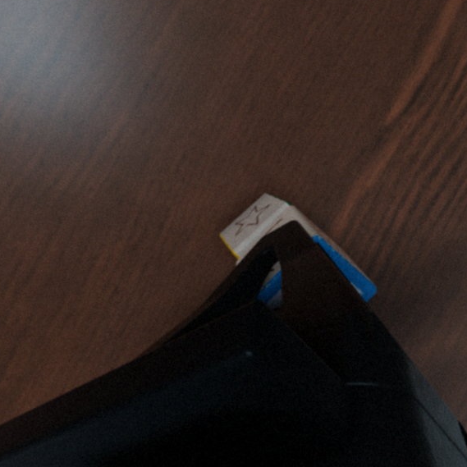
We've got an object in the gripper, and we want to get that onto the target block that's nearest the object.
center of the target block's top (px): (283, 252)
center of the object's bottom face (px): (290, 256)
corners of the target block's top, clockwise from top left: (232, 253), (289, 201), (328, 251), (278, 300)
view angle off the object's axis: 29.3 degrees
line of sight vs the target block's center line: 27.8 degrees
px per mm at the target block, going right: 2.3
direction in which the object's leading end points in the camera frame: [-0.26, -0.34, 0.90]
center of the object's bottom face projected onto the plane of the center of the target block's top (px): (280, 248)
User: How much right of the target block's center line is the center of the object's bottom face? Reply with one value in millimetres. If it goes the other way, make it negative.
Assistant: -1.5
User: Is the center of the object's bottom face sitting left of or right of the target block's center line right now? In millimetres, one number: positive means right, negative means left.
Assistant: -1.5
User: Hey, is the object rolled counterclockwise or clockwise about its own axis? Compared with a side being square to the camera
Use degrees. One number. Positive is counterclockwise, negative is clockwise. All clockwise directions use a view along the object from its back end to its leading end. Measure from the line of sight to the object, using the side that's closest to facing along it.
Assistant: 19.6
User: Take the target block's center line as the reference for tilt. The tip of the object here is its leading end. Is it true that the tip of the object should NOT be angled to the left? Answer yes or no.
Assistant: no
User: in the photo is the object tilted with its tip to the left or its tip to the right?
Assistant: right
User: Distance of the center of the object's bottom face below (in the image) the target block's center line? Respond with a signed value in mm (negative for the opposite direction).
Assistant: -2.1
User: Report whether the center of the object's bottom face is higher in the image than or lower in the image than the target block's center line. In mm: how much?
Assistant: higher, 2.1 mm
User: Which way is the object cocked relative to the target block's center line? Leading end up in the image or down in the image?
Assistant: up
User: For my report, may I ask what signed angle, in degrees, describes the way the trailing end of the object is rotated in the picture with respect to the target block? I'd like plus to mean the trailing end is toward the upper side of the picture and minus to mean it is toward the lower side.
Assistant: -6.6°
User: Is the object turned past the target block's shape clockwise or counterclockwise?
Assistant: counterclockwise
